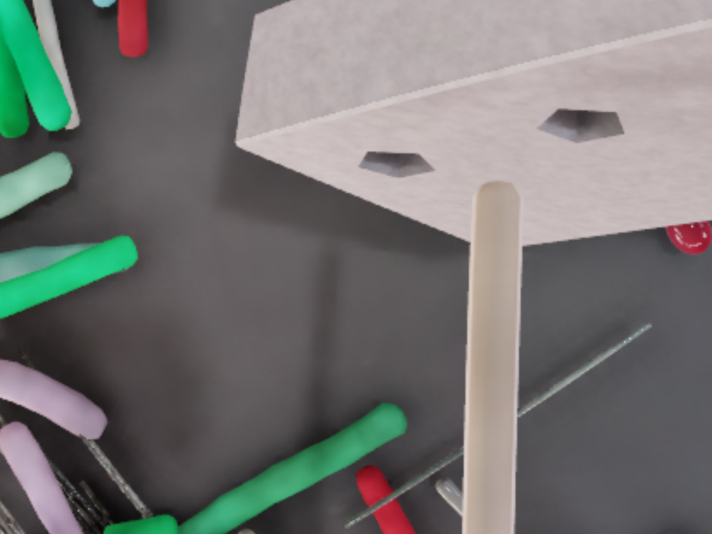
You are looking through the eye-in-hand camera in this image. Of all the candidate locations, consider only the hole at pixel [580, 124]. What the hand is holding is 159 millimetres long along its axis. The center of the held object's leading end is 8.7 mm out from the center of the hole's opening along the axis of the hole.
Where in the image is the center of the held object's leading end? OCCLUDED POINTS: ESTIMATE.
(497, 180)

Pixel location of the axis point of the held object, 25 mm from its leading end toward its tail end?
(488, 459)

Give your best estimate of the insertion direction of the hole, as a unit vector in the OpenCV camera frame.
[0.01, -0.96, 0.29]

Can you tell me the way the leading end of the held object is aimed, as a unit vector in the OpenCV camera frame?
[0.03, -0.99, 0.13]

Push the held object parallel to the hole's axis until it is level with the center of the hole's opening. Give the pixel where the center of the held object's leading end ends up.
(500, 92)

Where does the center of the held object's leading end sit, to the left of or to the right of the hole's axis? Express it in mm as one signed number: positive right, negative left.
-7.8

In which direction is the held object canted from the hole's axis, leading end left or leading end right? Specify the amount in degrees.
right, 1°

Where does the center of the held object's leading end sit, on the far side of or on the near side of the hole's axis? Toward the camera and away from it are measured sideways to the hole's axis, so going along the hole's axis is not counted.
near side

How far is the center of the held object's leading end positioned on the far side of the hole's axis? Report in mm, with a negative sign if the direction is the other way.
-7.3

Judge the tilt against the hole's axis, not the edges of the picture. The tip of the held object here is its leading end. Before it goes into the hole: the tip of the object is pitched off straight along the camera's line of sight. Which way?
Toward the lens

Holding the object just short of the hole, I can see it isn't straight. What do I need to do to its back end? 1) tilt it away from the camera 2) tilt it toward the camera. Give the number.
2
